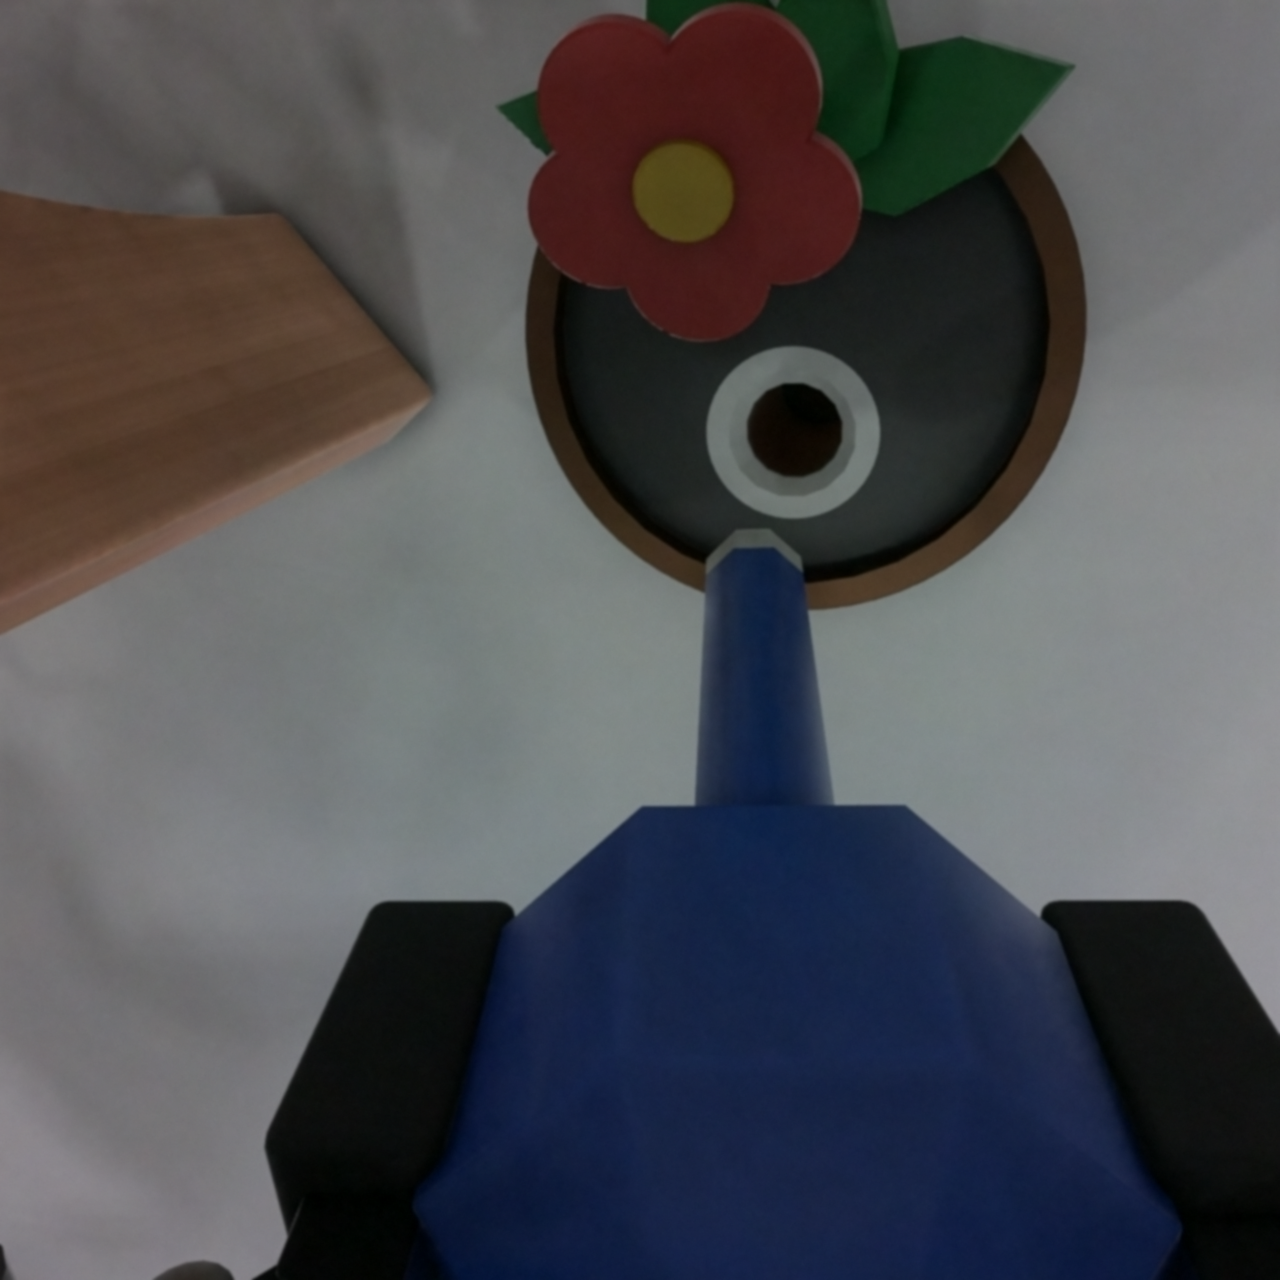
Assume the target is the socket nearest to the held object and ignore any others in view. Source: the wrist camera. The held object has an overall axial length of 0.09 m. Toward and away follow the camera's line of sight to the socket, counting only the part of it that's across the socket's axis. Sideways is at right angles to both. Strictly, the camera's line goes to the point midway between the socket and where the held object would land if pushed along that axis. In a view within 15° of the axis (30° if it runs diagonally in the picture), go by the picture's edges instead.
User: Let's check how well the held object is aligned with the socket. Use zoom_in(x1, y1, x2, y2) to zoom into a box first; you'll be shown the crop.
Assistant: zoom_in(580, 260, 1060, 740)
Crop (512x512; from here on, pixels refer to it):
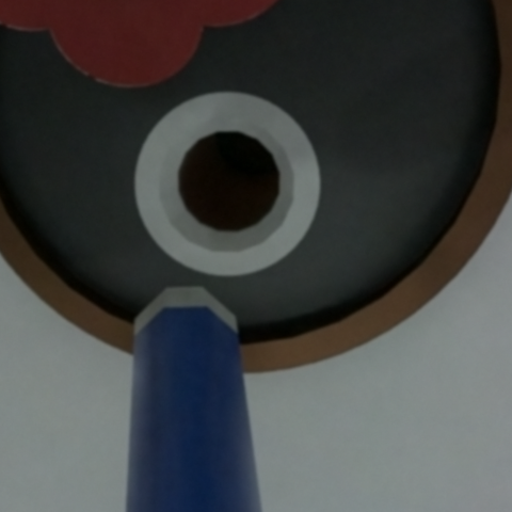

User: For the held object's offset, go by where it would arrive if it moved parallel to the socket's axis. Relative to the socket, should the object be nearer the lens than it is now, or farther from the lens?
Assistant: Nearer

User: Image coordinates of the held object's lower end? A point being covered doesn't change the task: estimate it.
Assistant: (184, 324)

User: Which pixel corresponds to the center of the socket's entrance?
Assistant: (225, 186)

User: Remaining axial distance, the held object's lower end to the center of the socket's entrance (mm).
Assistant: Can't tell exactly from nearly end-on: probably 19 to 34 mm. A look from the side would settle it.

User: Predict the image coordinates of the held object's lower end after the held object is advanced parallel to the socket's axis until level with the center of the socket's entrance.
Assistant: (217, 257)

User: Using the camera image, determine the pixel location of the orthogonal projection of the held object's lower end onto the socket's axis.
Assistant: (192, 242)
